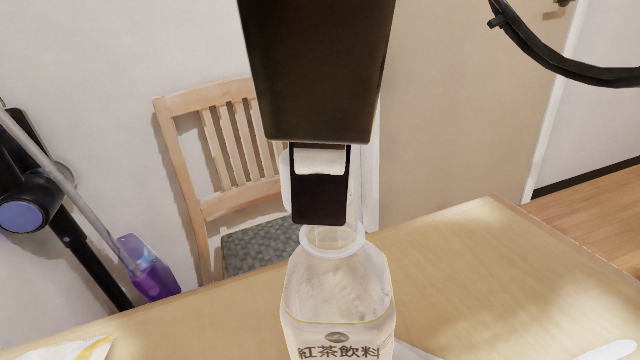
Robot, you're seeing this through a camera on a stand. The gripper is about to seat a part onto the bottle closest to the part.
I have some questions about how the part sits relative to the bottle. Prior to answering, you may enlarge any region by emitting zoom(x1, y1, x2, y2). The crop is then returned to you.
zoom(230, 120, 390, 280)
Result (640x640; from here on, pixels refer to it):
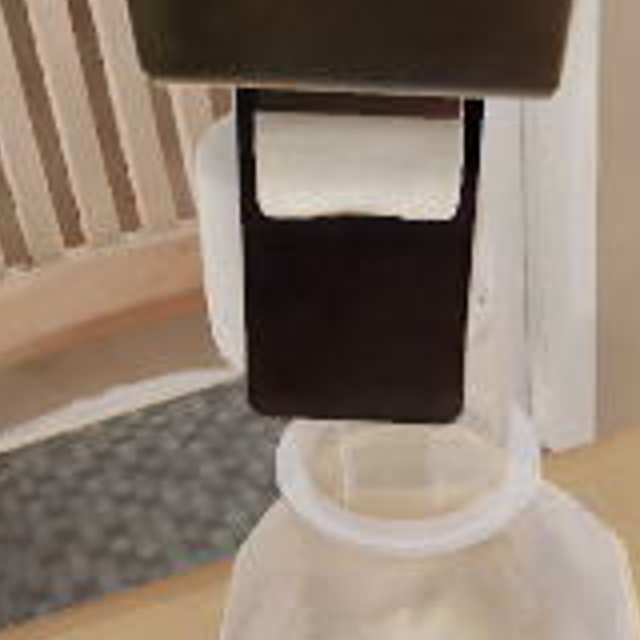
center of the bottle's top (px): (395, 314)
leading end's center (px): (352, 307)
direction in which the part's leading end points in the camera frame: [0.10, 0.87, 0.49]
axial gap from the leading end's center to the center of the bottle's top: 2.2 mm

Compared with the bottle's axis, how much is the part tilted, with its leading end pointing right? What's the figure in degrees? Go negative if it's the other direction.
1

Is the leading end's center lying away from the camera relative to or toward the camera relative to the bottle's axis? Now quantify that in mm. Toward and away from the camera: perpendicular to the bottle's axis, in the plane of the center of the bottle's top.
toward, 1.1 mm
